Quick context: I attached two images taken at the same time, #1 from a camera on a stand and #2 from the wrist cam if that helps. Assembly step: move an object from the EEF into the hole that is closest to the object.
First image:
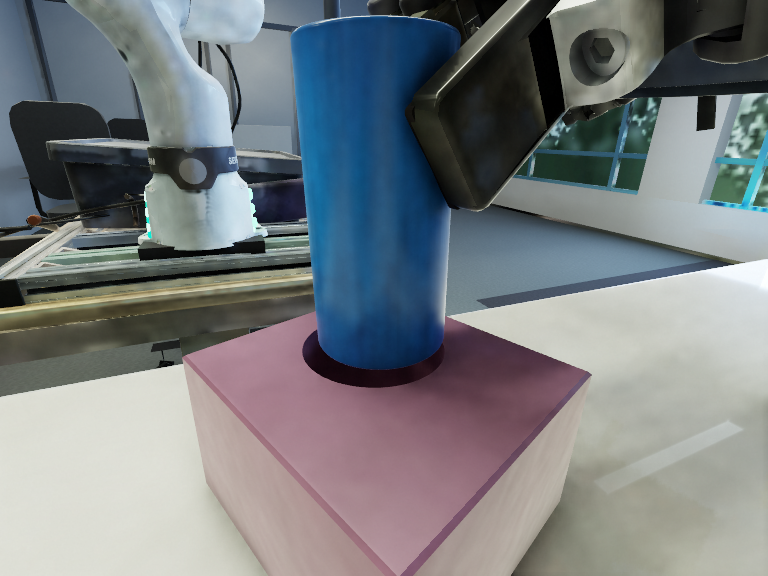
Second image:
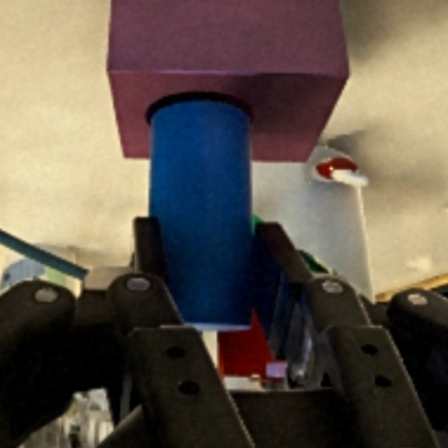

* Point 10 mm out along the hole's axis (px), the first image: [374, 306]
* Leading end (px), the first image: [381, 334]
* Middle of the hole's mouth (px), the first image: [373, 345]
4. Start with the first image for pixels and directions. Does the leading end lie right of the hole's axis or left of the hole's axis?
Right
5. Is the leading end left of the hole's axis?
No
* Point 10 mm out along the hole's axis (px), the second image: [199, 147]
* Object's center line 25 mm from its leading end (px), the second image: [200, 201]
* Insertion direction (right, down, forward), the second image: [0.07, -0.93, 0.37]
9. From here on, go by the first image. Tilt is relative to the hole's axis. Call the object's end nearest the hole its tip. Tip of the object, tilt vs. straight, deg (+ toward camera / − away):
-2°
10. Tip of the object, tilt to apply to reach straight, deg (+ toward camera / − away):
2°
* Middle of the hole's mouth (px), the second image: [199, 117]
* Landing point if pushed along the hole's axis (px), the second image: [200, 114]
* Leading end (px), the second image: [200, 120]
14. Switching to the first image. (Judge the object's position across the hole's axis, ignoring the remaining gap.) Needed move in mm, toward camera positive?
1.4 mm
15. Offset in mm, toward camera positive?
-1.4 mm
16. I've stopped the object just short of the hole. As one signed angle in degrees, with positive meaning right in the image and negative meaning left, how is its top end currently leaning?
-2°
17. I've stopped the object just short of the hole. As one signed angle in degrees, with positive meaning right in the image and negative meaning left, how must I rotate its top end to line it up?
2°
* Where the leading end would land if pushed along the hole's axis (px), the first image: [380, 342]
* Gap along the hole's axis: 2.1 mm
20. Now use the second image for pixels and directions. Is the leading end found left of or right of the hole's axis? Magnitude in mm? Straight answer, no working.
0.2 mm right
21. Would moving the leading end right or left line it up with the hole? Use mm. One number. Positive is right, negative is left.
-0.2
